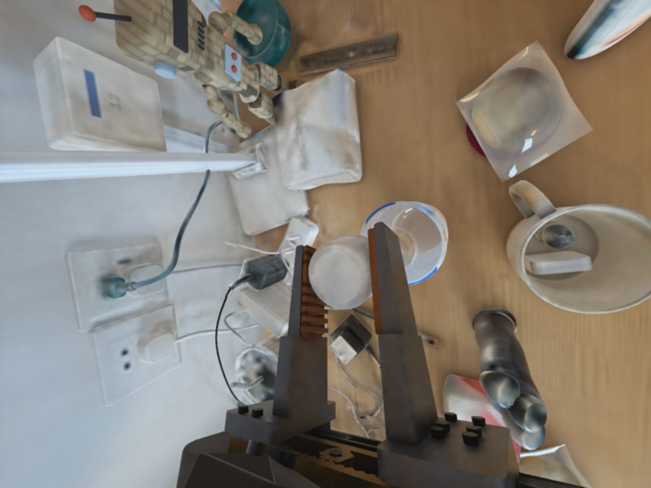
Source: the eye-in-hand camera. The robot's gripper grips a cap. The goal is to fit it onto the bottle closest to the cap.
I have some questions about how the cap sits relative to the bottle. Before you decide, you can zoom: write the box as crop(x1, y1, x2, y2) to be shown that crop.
crop(290, 190, 450, 350)
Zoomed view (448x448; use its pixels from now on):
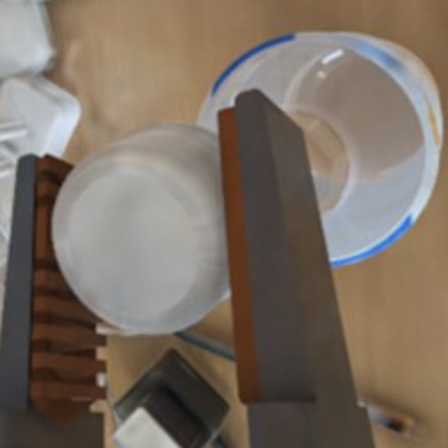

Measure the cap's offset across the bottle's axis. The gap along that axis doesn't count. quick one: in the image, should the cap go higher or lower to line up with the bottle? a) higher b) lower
a

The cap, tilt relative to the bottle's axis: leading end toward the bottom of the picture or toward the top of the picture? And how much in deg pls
up, 4°

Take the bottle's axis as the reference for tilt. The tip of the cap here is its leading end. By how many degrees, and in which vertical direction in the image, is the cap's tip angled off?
4° up

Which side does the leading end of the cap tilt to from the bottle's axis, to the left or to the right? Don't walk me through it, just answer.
right

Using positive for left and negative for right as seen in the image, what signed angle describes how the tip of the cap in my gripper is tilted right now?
-4°
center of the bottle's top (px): [278, 177]
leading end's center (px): [177, 213]
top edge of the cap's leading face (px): [176, 120]
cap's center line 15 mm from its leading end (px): [136, 241]
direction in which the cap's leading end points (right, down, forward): [0.49, -0.18, 0.85]
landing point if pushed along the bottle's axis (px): [235, 177]
